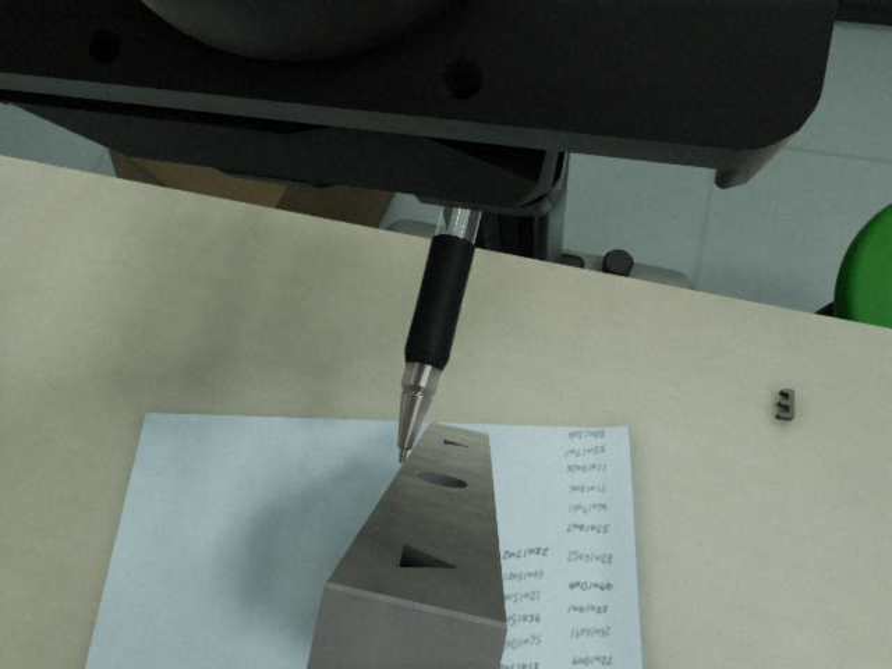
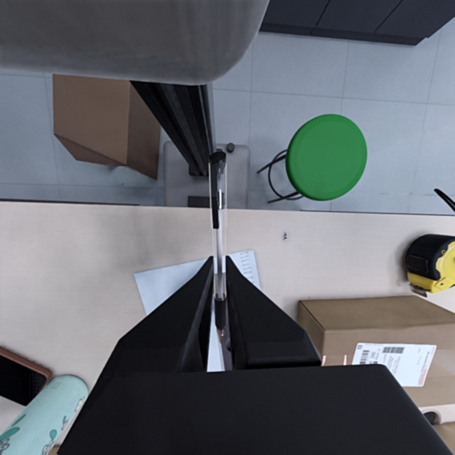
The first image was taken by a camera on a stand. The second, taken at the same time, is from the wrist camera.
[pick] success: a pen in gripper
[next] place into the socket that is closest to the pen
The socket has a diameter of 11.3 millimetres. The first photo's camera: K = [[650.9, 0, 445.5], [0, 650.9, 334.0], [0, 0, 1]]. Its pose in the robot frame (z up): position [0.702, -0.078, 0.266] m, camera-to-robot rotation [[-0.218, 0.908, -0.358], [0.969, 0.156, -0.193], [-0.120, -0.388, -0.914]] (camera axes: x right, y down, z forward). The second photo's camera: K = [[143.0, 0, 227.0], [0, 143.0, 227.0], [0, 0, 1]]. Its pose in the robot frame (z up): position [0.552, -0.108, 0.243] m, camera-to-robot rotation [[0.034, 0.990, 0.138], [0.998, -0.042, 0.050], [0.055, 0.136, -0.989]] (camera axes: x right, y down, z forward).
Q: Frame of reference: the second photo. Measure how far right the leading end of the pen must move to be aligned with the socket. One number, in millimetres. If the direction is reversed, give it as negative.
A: 9.9
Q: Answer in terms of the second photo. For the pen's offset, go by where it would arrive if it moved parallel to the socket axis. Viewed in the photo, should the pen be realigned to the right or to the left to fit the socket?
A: Right
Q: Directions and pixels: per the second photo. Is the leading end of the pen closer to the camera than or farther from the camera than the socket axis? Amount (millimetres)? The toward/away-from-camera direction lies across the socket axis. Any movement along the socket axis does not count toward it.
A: closer, 0.8 mm
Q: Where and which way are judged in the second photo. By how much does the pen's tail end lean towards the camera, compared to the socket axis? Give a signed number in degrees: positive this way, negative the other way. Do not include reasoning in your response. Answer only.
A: -13
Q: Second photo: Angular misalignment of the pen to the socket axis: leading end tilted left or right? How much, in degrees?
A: right, 3 deg
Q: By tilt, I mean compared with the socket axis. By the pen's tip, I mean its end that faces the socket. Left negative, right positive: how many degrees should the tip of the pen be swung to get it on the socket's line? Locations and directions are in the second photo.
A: -3°
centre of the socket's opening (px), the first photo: (442, 479)
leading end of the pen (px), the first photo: (400, 462)
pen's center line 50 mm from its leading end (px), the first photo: (450, 254)
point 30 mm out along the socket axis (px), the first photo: (470, 344)
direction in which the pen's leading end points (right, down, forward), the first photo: [-0.22, 0.95, -0.23]
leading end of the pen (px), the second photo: (221, 344)
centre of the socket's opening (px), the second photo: (231, 344)
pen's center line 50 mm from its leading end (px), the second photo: (220, 299)
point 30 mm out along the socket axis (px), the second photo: (233, 327)
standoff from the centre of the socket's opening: 1.4 mm
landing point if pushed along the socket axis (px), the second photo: (221, 344)
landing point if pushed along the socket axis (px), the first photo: (399, 468)
